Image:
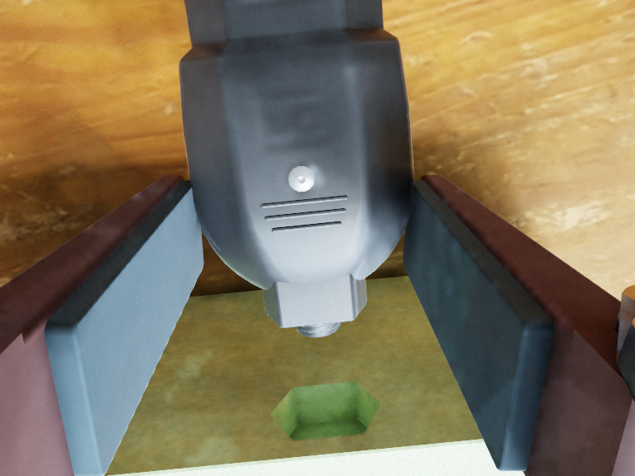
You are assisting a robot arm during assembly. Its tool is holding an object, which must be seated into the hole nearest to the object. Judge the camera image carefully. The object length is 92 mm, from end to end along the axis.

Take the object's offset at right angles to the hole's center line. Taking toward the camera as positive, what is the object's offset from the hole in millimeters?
2.3 mm
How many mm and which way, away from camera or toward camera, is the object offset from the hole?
2.3 mm toward the camera.
